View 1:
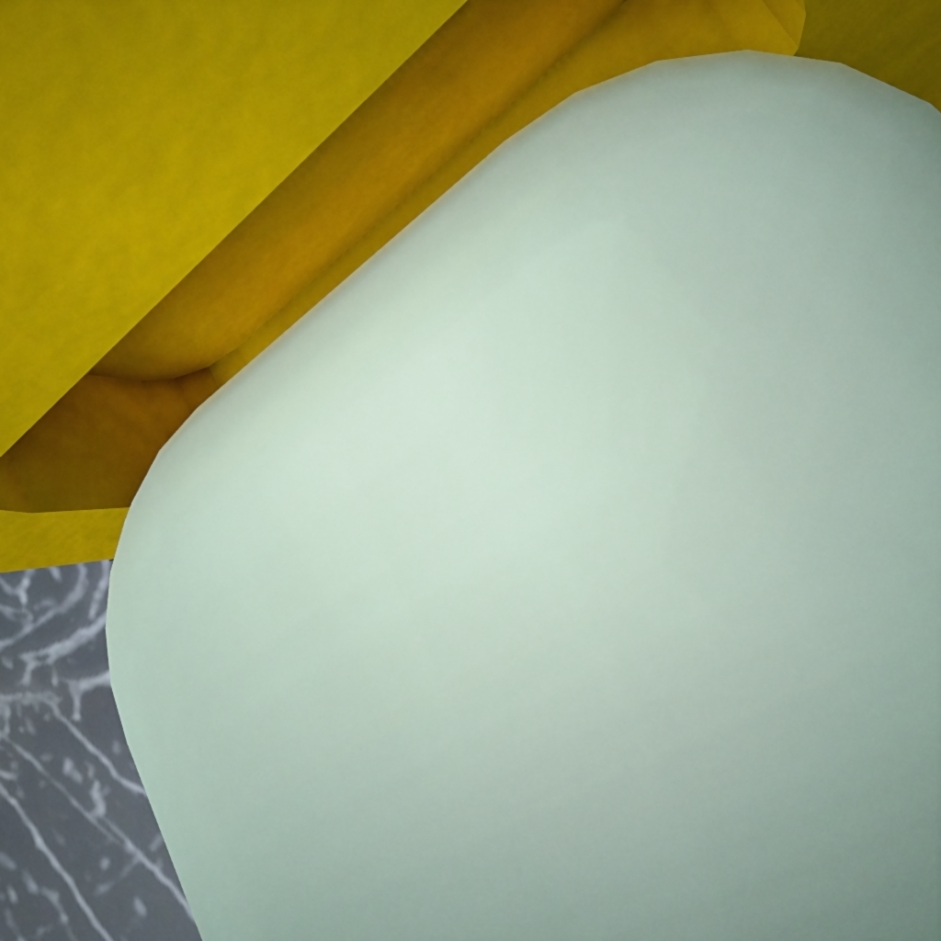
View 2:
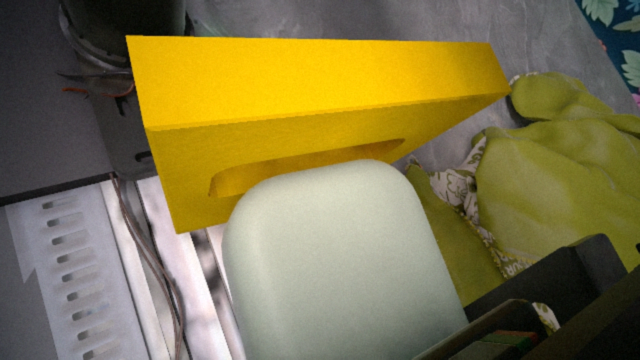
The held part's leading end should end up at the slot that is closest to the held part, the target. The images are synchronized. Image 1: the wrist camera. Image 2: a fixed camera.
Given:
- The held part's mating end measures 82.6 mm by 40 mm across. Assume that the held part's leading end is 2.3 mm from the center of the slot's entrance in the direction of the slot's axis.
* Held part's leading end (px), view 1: [425, 309]
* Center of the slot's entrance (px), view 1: [388, 282]
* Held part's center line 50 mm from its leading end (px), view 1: [689, 788]
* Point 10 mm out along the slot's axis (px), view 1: [437, 369]
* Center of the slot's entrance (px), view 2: [310, 168]
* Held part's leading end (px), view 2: [308, 176]
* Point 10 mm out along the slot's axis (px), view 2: [317, 190]
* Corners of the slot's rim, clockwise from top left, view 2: [213, 169], [414, 135], [365, 167], [206, 200]
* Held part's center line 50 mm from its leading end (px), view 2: [345, 289]
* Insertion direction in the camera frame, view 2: [-0.30, -0.94, 0.19]
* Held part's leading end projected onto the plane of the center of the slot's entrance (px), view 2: [307, 171]
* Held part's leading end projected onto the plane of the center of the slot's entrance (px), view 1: [415, 291]
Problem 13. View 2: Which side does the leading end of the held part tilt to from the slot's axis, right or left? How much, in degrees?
Left, 1°
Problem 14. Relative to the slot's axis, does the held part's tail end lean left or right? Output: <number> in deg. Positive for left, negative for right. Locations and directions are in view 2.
-1
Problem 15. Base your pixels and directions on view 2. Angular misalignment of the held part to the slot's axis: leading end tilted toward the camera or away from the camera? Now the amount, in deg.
Away, 1°
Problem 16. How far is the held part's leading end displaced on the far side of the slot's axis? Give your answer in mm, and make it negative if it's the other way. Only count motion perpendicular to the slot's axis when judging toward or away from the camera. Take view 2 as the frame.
4.3
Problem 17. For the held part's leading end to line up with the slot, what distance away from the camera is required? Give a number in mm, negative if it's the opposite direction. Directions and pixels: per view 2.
-4.3
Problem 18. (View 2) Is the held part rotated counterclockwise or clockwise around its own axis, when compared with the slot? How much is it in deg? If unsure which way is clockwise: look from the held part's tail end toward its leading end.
0°
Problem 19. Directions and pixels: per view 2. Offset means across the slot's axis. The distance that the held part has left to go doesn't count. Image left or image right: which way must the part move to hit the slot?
Image right
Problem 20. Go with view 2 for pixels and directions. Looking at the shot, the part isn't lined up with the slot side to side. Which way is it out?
Left
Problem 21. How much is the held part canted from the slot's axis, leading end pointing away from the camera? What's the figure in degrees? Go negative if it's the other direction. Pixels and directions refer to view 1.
1
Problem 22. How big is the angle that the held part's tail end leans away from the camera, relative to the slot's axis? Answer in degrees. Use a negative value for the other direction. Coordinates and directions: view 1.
-1
